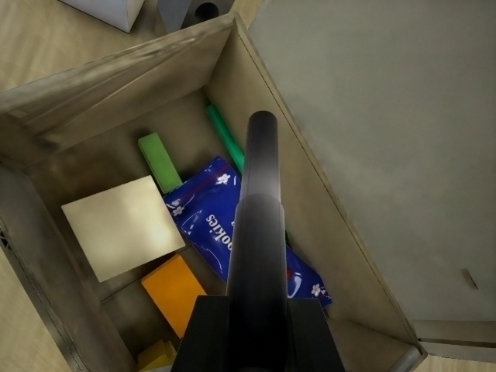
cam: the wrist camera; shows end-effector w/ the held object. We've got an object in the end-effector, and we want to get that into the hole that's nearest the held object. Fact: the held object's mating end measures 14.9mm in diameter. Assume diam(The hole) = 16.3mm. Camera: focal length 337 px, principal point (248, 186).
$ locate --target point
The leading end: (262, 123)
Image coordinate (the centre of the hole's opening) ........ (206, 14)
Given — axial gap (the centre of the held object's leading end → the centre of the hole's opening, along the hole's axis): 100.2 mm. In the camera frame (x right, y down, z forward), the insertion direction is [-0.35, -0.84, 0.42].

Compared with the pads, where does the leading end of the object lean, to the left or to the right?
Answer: Right
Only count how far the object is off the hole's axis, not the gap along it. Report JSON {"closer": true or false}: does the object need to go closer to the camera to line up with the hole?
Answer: {"closer": false}
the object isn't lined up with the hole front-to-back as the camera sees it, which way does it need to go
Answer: back, away from the camera
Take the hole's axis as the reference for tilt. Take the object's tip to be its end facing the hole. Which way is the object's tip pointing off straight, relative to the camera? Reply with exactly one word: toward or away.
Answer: away
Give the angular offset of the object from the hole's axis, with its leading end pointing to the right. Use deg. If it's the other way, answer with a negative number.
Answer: +13
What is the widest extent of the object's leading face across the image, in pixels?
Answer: 30 px
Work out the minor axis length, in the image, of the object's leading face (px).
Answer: 27 px
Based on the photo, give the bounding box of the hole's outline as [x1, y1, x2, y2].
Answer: [194, 2, 218, 26]
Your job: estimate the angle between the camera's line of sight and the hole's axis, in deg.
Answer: 38 degrees
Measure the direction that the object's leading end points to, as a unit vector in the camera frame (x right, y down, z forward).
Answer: [0.05, -0.63, 0.78]
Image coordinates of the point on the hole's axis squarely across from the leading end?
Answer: (263, 133)
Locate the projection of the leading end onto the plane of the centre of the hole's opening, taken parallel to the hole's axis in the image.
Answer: (204, 2)
